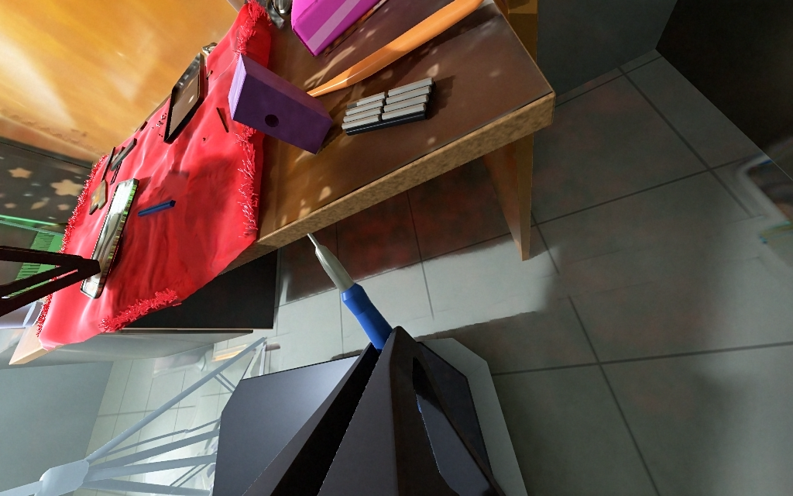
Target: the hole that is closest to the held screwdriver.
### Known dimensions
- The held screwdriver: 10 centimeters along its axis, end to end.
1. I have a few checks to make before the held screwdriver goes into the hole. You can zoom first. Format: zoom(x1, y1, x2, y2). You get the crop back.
zoom(150, 60, 400, 310)
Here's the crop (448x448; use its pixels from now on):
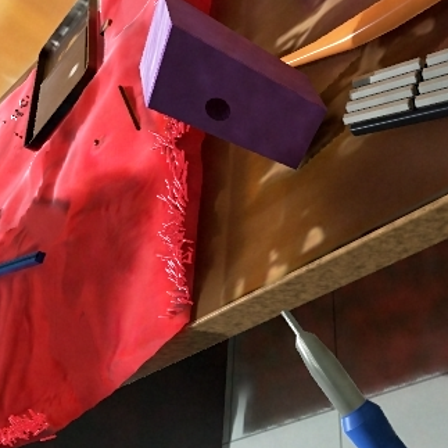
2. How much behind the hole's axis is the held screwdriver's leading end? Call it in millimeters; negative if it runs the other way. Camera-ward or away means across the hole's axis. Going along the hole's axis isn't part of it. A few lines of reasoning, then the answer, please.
Leading end at (283, 310), hole at (218, 109)
Gap along the axis ≈ 93.7 mm
Pushed straight in, it lands at (216, 108)
Its miss has a component of 1.3 px toward the viewer
Scale that way ≈ 3.23 px/mm
Offset = 1.3 / 3.23 = 0.4 mm
Final answer: -0.4
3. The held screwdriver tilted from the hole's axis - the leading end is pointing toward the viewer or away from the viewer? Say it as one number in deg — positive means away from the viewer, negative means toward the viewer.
-34
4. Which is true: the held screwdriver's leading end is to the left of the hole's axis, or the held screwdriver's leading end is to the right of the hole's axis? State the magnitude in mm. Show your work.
Leading end at (283, 310), hole at (218, 109)
Gap along the axis ≈ 93.7 mm
Pushed straight in, it lands at (216, 108)
Its miss has a component of 1.0 px to the left
Scale that way ≈ 3.22 px/mm
Offset = 1.0 / 3.22 = 0.3 mm
Final answer: 0.3 mm left
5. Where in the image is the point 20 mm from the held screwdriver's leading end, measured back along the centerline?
(336, 383)
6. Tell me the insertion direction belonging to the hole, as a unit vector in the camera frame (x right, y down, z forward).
[-0.43, -0.75, 0.50]
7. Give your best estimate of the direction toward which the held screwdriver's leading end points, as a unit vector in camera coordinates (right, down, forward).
[-0.55, -0.82, -0.13]
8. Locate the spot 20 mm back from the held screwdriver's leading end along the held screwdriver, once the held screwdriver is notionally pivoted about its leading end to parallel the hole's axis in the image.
(307, 383)
